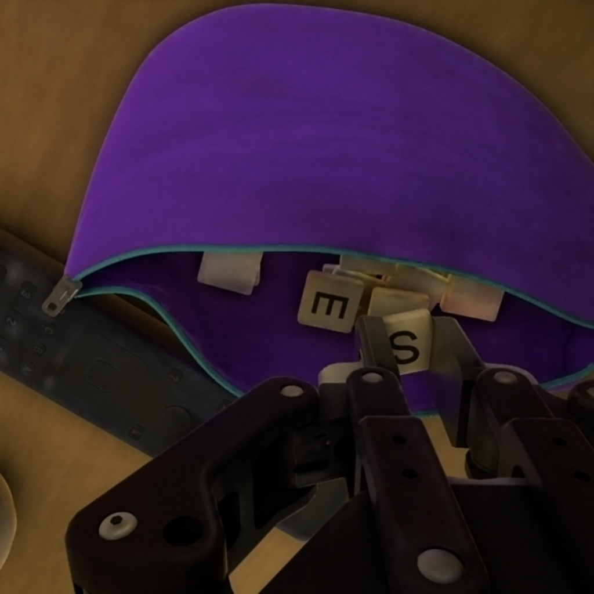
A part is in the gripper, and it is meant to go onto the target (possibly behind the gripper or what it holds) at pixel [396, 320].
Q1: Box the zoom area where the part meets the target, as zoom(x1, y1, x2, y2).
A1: zoom(310, 220, 470, 380)
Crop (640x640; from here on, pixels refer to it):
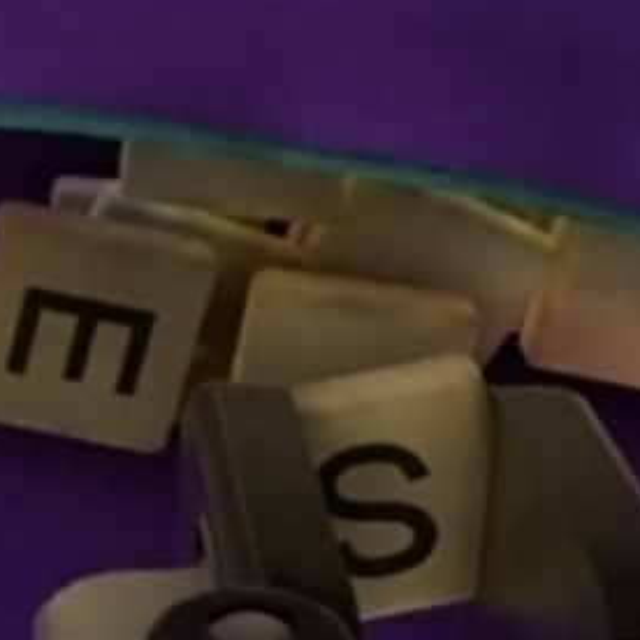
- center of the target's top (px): x=348, y=402
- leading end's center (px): x=366, y=481
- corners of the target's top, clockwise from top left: x=258, y=286, x=485, y=316, x=433, y=513, x=216, y=485
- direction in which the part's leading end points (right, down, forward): [0.01, -0.40, 0.91]
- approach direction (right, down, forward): [0.02, -0.43, 0.90]
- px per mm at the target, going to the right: 12.1
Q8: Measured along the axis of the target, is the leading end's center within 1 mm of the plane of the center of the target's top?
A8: no
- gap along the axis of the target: 18.5 mm
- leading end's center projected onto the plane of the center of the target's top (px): x=335, y=371
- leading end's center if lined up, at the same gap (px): x=380, y=515
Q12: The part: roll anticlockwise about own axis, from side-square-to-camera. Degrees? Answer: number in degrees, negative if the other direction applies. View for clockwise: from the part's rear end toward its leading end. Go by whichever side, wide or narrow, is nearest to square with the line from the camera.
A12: -7
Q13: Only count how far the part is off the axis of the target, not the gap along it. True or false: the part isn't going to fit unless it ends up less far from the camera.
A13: False
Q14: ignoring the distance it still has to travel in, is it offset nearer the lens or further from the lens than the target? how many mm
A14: nearer the lens, 3.2 mm
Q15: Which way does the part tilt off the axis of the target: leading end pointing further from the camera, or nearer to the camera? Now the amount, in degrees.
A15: further, 1 degree
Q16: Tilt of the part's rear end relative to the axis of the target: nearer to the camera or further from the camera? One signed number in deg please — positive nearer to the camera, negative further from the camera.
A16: 1
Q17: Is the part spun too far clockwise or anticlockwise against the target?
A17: anticlockwise
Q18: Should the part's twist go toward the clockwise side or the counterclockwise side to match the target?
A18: clockwise
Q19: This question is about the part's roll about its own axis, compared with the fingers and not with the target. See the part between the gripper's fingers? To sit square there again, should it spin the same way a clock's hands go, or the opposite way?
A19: It should spin the same way as a clock's hands, by 14°.
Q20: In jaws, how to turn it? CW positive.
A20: +14°
